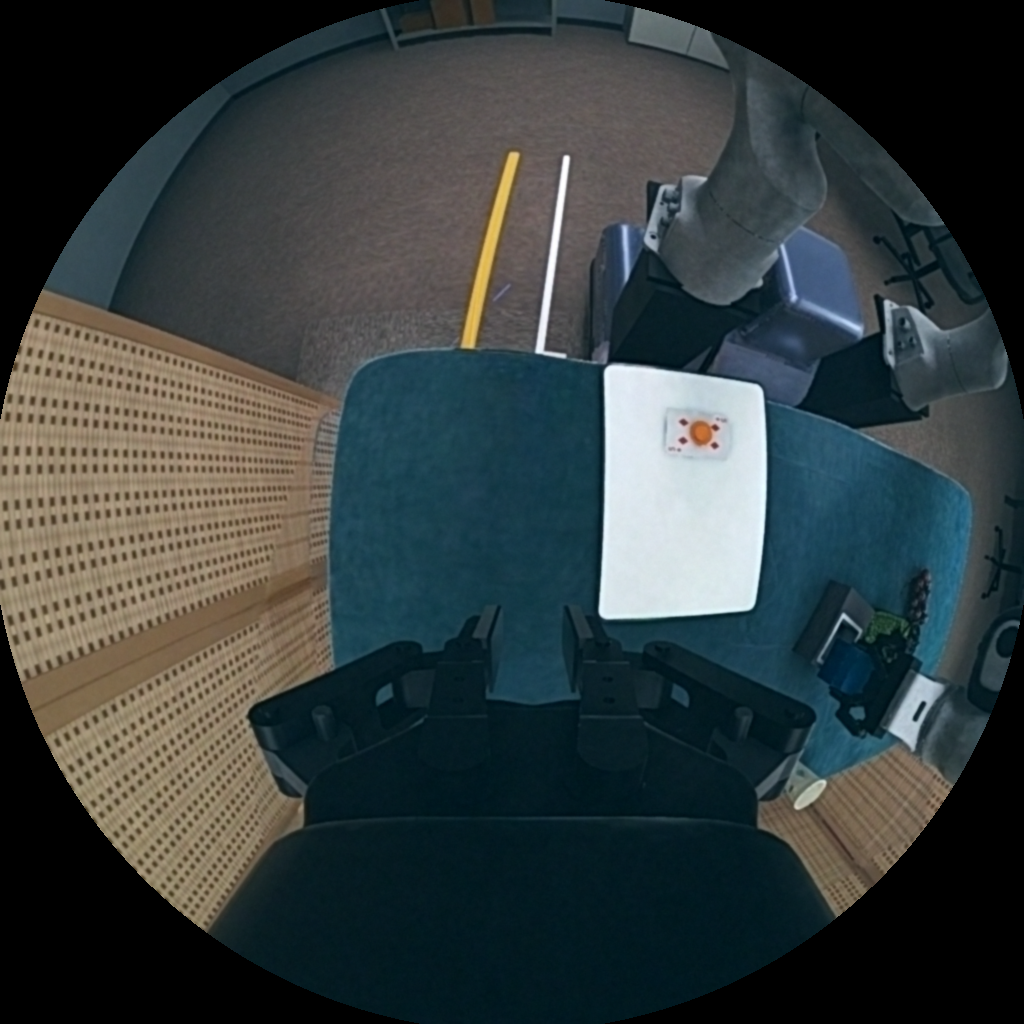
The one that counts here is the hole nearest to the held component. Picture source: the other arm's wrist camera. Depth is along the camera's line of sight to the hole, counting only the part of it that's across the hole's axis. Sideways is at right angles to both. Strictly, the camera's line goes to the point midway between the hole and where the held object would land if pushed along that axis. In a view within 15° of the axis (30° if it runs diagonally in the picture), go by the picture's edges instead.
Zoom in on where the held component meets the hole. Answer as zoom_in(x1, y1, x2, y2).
zoom_in(750, 590, 900, 740)
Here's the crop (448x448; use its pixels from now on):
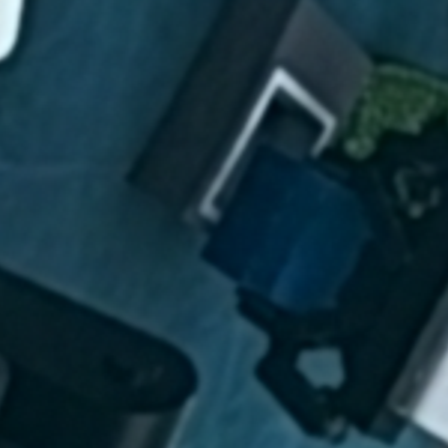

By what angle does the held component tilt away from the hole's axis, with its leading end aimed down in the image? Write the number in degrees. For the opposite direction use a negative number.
2

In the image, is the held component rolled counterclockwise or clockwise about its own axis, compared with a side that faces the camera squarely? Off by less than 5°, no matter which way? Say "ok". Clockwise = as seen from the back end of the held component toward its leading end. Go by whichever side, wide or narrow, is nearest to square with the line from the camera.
ok

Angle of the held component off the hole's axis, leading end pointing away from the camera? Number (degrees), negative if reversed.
8

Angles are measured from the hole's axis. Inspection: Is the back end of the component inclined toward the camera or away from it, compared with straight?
The back end is inclined 8° toward the camera.

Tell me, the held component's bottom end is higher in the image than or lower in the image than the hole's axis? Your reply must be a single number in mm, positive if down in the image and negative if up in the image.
25.1

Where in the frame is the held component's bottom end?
(260, 216)

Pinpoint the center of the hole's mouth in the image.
(271, 164)

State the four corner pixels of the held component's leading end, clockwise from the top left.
(258, 141), (319, 178), (260, 287), (196, 255)

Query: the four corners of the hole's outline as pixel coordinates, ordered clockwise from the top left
(277, 82), (327, 126), (263, 240), (209, 204)

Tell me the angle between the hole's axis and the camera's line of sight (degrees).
56°

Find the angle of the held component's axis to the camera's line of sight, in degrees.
48°

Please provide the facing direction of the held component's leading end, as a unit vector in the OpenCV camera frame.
[0.16, 0.02, 0.99]

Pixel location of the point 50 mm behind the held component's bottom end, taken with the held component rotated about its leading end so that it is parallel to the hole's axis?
(323, 256)

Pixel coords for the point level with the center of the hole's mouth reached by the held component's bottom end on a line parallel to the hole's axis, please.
(251, 210)
